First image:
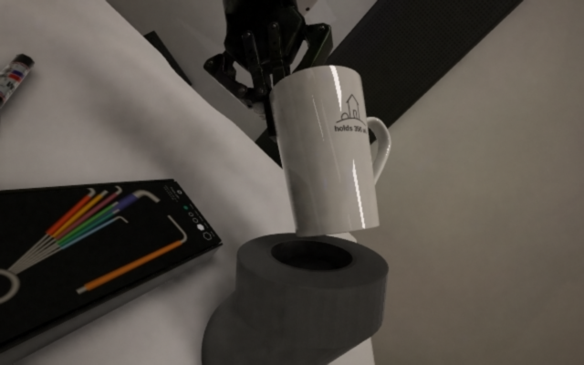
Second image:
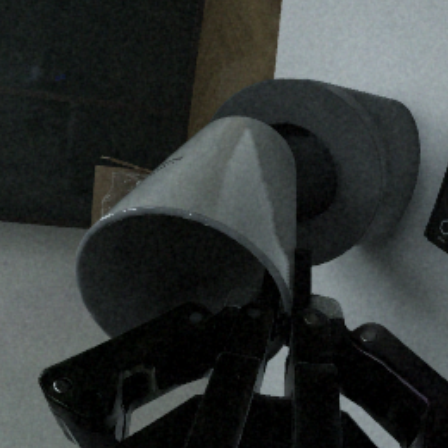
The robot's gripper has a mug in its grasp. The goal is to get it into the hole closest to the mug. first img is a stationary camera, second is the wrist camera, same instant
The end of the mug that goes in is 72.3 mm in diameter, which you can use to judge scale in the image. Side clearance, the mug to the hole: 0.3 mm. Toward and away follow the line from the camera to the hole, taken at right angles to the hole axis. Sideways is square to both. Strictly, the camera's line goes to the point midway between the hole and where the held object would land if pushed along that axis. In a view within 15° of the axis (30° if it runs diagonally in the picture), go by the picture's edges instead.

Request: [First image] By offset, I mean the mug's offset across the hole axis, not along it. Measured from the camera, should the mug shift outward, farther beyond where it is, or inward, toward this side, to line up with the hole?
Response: Outward

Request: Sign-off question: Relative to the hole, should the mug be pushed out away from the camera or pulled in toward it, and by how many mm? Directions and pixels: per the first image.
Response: Out away from the camera, 8.1 mm

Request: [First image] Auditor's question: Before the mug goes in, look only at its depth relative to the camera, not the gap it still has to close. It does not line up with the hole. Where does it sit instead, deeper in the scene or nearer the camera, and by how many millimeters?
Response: Nearer the camera, 8.1 mm

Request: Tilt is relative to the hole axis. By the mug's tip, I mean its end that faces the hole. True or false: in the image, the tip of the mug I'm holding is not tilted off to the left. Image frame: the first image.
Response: True

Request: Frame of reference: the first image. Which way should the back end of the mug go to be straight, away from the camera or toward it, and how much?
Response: Toward the camera, 12 degrees.

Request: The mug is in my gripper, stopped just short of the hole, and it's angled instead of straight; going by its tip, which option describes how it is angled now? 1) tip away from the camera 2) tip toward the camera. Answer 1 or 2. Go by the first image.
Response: 2

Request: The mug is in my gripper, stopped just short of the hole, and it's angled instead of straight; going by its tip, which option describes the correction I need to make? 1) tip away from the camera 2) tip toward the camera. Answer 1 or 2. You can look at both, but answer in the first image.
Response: 1

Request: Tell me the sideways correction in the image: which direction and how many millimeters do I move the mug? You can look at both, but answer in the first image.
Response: Left, 20.7 mm

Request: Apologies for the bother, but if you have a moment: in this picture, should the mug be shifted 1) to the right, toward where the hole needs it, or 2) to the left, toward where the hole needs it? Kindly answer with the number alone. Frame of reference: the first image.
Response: 2

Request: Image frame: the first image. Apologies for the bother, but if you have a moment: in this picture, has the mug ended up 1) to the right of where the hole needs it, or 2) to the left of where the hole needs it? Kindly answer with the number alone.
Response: 1
